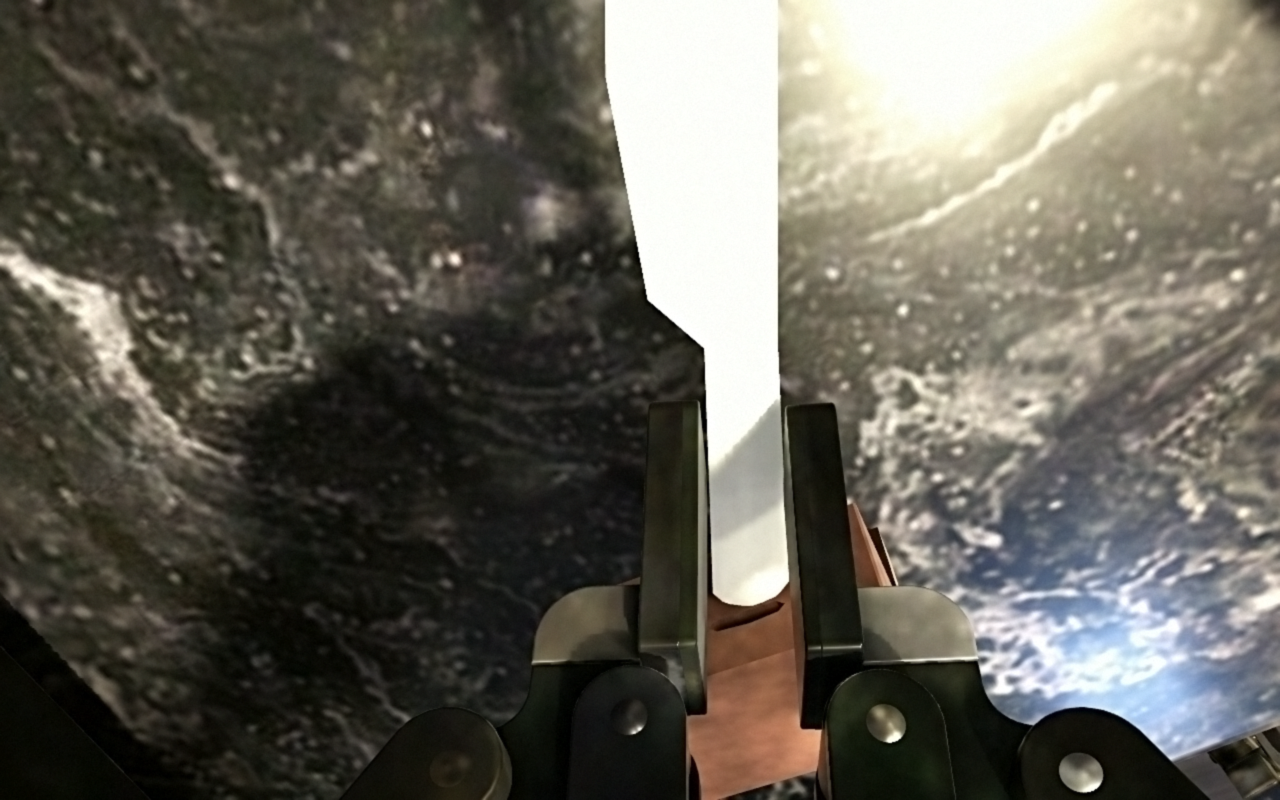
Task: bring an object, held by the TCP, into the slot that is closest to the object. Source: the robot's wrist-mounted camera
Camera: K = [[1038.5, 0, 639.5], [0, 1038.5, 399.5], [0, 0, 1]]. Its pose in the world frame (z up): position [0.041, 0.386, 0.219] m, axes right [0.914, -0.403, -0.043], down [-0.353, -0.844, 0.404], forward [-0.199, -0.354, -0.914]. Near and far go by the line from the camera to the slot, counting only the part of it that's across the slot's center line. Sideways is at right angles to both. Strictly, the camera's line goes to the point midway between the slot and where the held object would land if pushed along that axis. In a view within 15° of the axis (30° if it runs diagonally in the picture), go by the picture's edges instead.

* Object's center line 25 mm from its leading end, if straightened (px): (702, 520)
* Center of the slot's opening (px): (746, 617)
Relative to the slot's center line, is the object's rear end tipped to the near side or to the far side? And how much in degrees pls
12 degrees to the near side
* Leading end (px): (752, 601)
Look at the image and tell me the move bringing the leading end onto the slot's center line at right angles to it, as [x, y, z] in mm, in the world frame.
[-1.9, -0.7, 1.9]
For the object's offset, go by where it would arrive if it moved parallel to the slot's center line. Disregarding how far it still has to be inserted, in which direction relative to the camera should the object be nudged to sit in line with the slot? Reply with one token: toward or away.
toward
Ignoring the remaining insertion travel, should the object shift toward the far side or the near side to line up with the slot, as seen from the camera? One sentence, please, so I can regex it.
It should shift toward the near side.
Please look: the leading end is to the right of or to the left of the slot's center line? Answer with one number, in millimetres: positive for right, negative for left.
2.4
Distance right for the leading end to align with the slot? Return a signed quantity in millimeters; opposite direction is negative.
-2.4
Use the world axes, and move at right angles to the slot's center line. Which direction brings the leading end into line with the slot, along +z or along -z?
+z
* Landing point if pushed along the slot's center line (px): (754, 604)
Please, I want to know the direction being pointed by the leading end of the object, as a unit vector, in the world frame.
[-0.25, -0.84, -0.47]
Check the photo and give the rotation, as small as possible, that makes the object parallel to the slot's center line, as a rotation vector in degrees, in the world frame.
[-8, -5, 14]
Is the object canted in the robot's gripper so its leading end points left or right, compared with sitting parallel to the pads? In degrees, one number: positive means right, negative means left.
2
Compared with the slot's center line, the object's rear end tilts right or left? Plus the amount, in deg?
12 degrees right
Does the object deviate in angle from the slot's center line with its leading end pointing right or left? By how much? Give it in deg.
12 degrees left
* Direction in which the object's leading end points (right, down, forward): [0.13, 0.61, 0.78]
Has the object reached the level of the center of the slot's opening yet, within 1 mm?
Yes
